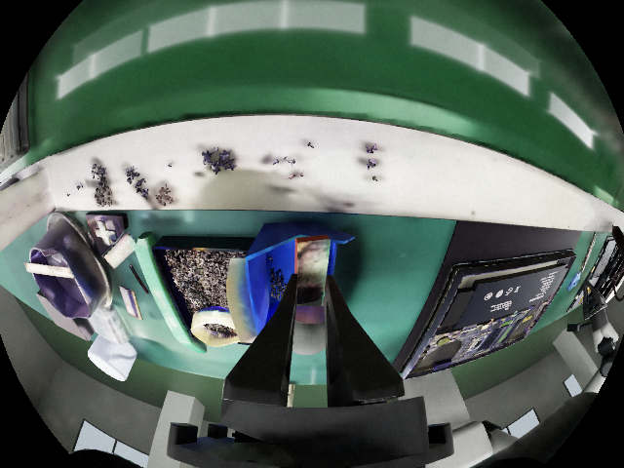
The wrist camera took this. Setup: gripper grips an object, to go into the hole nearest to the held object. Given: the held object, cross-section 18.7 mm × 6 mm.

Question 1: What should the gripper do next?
Roll the object 15° clockwise, as seen from its back end. Then push it straight in.
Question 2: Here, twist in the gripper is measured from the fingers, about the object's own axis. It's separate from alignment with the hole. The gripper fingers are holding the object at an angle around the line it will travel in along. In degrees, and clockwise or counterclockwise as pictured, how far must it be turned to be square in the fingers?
17 degrees, clockwise
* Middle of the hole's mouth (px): x=308, y=302
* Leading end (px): x=309, y=299
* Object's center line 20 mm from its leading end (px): x=310, y=276
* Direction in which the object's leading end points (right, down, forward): [-0.05, 0.87, 0.49]
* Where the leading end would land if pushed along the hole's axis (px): x=308, y=301
